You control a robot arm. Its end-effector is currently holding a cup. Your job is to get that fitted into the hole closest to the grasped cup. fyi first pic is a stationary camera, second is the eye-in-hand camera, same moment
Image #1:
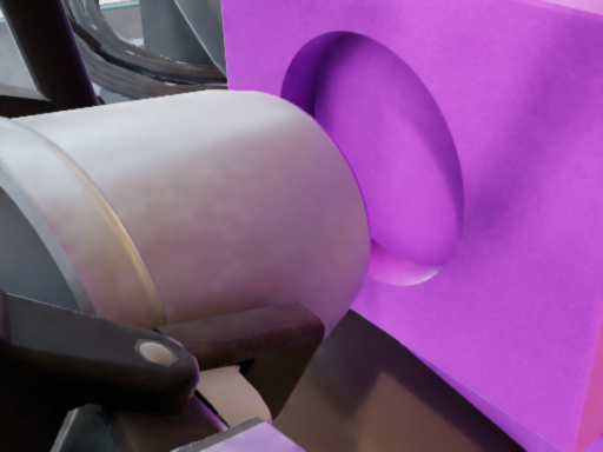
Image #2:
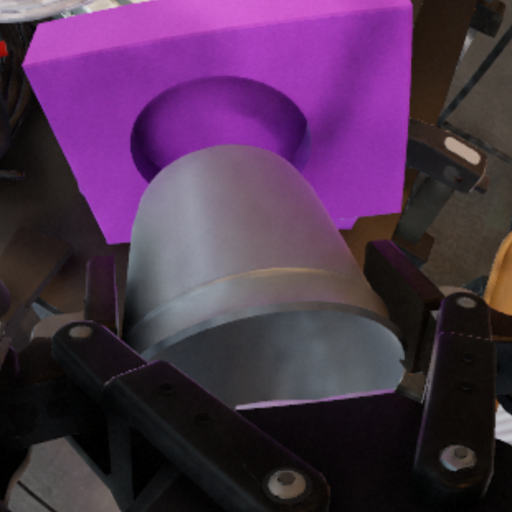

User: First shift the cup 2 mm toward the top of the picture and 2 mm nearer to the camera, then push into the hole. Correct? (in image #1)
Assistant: No. Swing the cup's tail end 10° further from the camera, pivoting on its leading end. Then make that move, and slide it straight in.
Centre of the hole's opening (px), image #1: (361, 163)
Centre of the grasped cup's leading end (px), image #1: (276, 210)
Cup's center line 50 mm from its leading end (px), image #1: (97, 294)
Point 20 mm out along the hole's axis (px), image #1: (298, 190)
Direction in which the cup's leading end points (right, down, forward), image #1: [0.66, -0.33, 0.67]
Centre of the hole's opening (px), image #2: (220, 149)
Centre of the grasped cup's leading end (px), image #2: (222, 210)
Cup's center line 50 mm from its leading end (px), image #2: (249, 331)
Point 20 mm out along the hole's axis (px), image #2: (221, 189)
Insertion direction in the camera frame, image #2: [0.08, -0.76, 0.64]
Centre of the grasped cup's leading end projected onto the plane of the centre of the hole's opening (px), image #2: (221, 155)
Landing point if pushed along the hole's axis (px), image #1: (360, 173)
